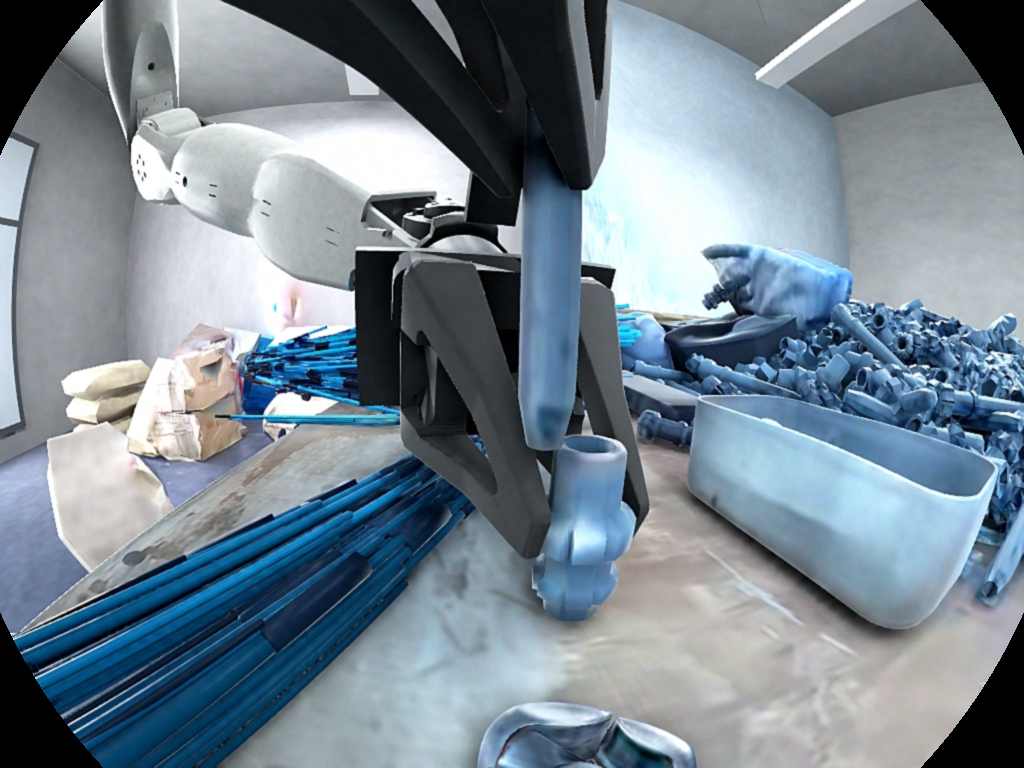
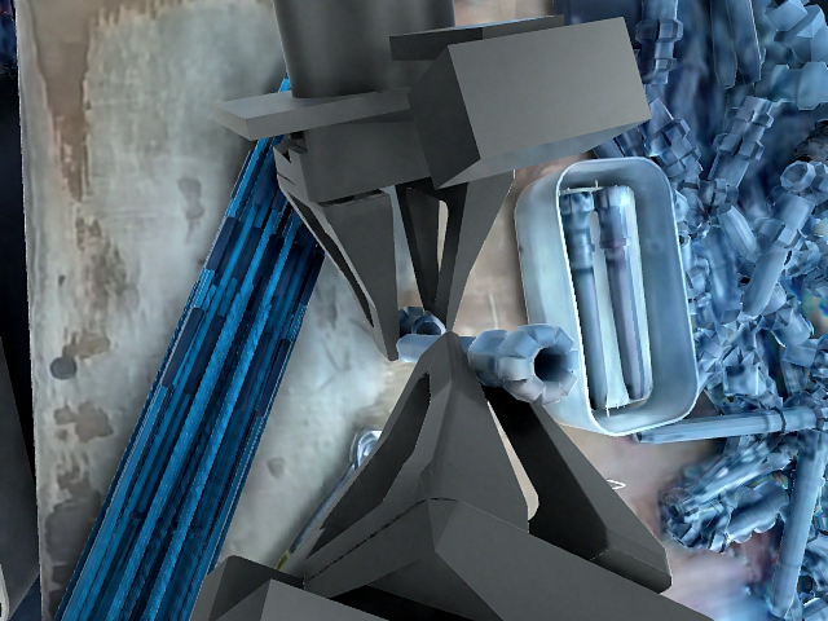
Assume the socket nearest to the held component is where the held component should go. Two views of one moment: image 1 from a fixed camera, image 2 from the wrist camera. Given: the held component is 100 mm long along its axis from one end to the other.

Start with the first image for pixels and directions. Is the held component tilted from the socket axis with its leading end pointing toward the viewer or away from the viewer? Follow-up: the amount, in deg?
Away, 1.0 degrees
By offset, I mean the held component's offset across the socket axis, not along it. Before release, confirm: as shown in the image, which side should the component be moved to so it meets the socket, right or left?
Right
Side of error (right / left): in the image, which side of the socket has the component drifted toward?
Left
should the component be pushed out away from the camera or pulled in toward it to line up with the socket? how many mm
pushed out away from the camera, 5.9 mm
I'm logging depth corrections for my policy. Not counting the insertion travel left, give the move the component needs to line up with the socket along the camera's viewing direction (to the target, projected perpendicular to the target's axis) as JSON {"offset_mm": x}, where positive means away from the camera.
{"offset_mm": 5.9}
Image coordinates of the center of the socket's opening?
(590, 444)
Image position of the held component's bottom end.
(544, 444)
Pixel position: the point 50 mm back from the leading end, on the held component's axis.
(552, 175)
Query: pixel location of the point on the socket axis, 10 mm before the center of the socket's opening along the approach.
(594, 396)
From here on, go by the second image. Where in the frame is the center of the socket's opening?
(428, 334)
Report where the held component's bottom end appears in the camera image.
(405, 346)
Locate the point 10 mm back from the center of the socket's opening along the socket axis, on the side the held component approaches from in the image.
(438, 334)
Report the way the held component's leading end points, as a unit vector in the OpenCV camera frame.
[-0.33, 0.02, 0.94]
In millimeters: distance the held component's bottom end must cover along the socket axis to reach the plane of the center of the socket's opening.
1.4 mm
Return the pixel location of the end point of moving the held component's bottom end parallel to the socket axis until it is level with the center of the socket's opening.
(403, 346)
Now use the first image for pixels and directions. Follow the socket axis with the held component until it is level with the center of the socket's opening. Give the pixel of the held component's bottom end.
(543, 451)
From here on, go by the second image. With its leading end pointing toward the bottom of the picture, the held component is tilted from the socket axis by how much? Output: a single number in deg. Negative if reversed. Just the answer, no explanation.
-0.9
